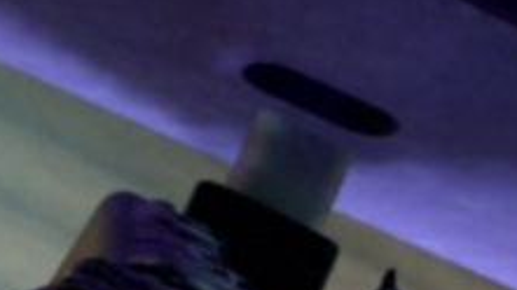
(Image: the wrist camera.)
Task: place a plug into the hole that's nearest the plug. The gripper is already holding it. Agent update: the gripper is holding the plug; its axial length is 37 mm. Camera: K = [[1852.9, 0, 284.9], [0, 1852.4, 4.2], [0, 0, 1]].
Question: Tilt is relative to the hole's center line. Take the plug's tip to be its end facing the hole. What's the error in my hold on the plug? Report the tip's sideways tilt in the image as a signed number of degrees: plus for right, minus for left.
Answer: 6°

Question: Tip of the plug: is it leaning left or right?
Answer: Right.

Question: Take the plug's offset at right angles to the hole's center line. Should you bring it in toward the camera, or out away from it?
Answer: Out away from it

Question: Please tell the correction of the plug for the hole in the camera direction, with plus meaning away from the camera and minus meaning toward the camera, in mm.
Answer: +2.3 mm

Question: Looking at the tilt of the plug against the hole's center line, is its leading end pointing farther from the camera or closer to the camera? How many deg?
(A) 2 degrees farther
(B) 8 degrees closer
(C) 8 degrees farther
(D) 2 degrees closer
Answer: B

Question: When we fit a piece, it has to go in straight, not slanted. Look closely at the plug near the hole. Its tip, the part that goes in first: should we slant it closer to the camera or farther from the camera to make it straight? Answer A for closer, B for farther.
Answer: B

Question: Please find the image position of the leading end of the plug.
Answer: [307, 133]

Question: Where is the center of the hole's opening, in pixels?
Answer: [320, 100]

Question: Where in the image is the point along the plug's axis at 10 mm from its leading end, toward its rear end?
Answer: [251, 254]

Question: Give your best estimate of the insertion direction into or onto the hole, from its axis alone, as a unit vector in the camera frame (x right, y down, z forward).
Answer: [0.31, -0.87, 0.38]

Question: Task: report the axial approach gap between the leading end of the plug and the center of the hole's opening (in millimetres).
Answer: 3.7 mm

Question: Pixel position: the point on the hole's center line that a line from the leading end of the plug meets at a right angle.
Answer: [306, 143]

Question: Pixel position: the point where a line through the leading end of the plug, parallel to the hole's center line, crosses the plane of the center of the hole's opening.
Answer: [322, 89]
